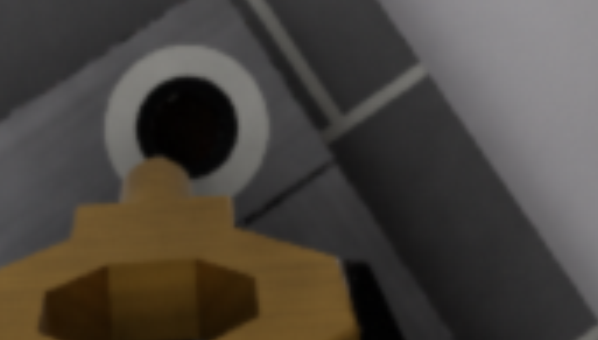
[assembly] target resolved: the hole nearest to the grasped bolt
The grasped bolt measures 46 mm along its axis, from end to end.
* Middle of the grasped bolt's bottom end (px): (157, 176)
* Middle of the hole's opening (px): (187, 127)
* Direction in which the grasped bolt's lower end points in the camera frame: [-0.07, -0.14, 0.99]
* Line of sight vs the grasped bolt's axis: 20°
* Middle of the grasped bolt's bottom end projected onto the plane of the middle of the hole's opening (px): (157, 178)
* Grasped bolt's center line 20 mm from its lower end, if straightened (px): (159, 172)
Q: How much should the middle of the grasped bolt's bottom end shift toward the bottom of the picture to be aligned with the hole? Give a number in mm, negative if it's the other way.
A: -5
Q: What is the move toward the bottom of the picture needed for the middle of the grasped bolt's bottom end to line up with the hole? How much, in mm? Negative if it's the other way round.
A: -5
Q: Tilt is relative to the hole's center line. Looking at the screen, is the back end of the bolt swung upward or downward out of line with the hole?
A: downward
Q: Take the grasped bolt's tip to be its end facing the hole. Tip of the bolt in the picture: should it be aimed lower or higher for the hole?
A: lower
